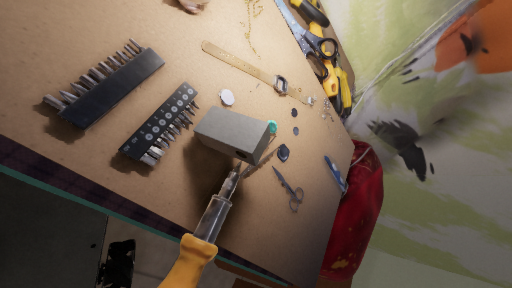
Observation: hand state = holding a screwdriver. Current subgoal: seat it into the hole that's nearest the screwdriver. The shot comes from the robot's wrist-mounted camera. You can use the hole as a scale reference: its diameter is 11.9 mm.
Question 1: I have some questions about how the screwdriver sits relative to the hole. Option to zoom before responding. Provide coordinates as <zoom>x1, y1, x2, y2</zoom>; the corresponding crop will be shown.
<zoom>200, 120, 300, 220</zoom>
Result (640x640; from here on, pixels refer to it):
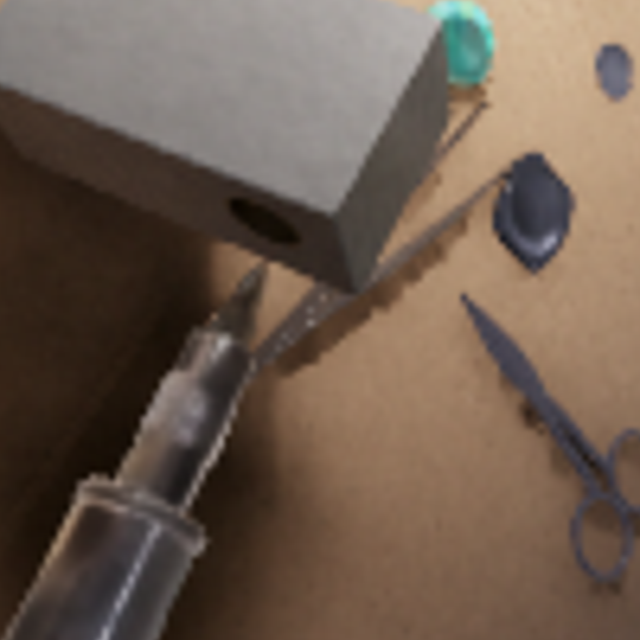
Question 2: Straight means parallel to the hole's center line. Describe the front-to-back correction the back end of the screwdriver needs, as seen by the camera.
Leaning away from the camera
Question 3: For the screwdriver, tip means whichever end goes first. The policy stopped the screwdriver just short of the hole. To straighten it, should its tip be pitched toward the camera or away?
Its tip should be pitched toward the camera.
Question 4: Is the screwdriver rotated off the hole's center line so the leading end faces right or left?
left
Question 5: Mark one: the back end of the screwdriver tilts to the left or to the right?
right
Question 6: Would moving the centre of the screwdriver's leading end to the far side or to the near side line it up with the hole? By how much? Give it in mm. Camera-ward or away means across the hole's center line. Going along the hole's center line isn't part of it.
Unclear from this view: probably between 16 mm to the near side and 3 mm to the near side. A closer look or another angle would help.
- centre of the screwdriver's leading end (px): (264, 264)
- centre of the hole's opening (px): (263, 222)
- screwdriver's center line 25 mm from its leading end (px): (190, 415)
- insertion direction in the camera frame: [0.44, -0.79, 0.41]
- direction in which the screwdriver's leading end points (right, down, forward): [0.37, -0.79, 0.50]
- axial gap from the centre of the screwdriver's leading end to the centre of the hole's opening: 3 mm
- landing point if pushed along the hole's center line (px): (275, 245)
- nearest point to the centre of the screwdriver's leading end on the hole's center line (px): (252, 241)
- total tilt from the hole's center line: 7°
